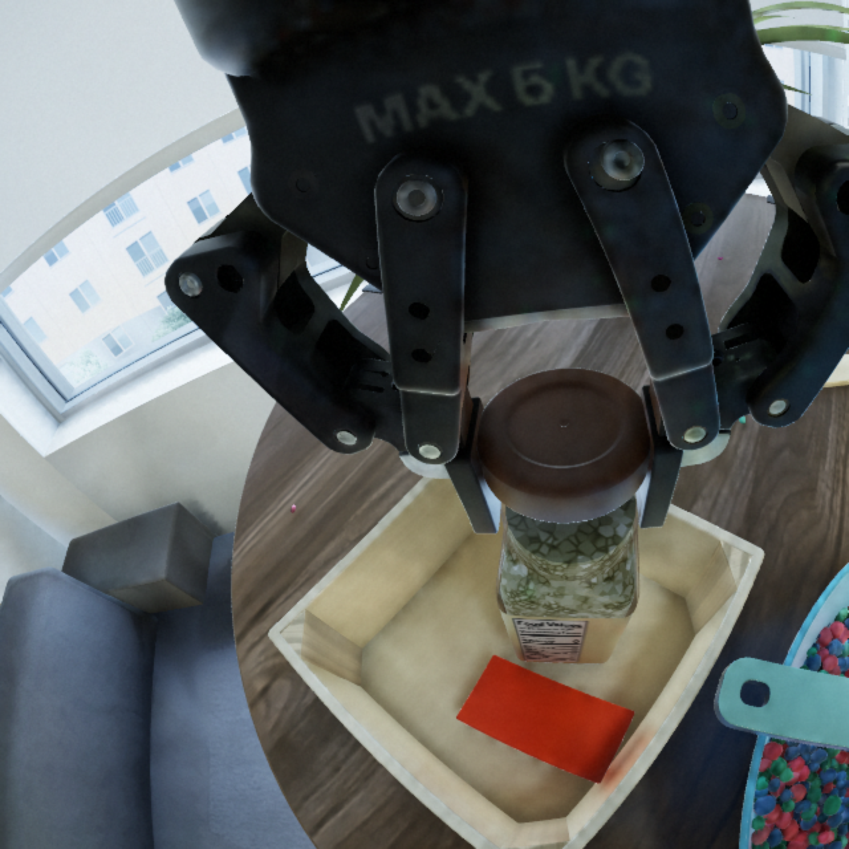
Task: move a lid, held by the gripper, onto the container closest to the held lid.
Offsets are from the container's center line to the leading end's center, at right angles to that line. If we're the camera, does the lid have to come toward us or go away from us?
toward us

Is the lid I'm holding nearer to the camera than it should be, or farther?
It's farther than it should be.

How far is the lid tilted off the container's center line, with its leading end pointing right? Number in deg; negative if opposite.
0

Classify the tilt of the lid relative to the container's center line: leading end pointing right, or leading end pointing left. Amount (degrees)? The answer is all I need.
0 degrees

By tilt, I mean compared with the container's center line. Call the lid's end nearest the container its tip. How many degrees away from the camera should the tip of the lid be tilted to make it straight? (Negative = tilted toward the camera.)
4°

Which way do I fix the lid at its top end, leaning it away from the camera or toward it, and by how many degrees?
Toward the camera, 4°

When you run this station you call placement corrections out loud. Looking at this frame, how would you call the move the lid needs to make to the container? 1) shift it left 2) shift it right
2

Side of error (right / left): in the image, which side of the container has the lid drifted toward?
Left

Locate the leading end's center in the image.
(565, 452)

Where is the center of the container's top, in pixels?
(571, 500)

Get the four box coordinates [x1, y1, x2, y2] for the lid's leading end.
[481, 396, 649, 524]

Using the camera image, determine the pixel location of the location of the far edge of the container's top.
(569, 444)

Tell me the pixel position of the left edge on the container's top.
(499, 502)

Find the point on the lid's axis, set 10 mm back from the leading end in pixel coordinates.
(563, 425)

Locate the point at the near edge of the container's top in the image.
(571, 568)

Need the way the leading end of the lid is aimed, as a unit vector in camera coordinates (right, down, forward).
[0.26, 0.71, 0.65]

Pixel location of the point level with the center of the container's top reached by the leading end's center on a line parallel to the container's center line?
(565, 462)
